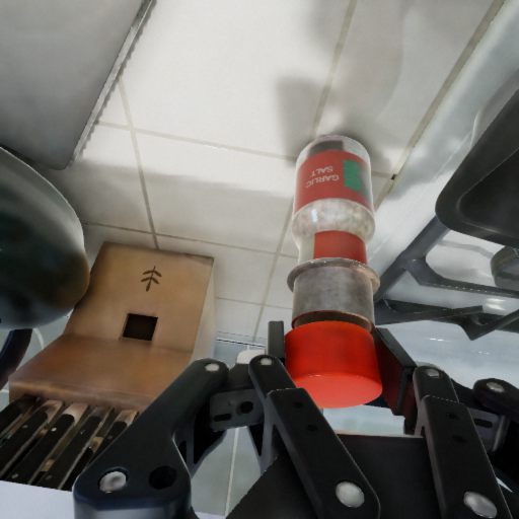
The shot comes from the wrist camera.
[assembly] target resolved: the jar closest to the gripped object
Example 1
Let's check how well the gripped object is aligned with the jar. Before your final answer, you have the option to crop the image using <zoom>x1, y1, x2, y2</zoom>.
<zoom>250, 230, 440, 420</zoom>
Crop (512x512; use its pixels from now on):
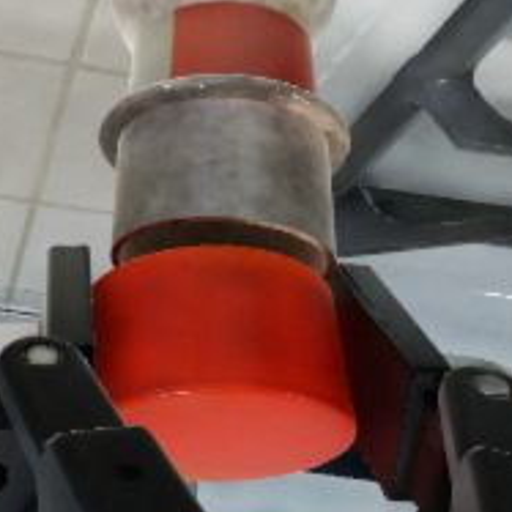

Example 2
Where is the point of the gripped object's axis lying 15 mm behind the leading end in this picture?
(213, 389)

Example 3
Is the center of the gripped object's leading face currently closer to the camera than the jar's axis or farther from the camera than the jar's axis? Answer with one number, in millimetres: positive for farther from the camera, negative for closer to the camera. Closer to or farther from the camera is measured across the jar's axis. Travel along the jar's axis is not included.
8

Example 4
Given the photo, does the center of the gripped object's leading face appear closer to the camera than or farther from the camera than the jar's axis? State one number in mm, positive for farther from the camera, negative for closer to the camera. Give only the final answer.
8

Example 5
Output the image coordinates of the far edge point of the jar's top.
(219, 303)

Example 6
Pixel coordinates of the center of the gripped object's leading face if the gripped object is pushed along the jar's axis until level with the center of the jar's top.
(205, 280)

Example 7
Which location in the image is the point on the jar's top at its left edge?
(109, 259)

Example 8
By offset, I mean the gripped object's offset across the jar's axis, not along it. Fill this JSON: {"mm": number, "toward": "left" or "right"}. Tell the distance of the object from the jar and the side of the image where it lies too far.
{"mm": 3, "toward": "left"}

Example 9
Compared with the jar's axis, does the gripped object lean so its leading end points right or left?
left

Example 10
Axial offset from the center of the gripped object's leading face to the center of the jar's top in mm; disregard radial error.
5 mm

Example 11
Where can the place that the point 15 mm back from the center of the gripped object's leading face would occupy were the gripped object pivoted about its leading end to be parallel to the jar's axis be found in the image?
(204, 392)

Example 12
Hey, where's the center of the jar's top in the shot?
(220, 264)

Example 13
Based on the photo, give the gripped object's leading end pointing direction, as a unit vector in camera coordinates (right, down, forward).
[0.04, -0.77, 0.64]

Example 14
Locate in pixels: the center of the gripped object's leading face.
(205, 305)

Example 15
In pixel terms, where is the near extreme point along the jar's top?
(221, 216)

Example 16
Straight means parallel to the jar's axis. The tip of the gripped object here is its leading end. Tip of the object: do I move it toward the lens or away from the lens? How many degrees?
Toward the lens, 6°
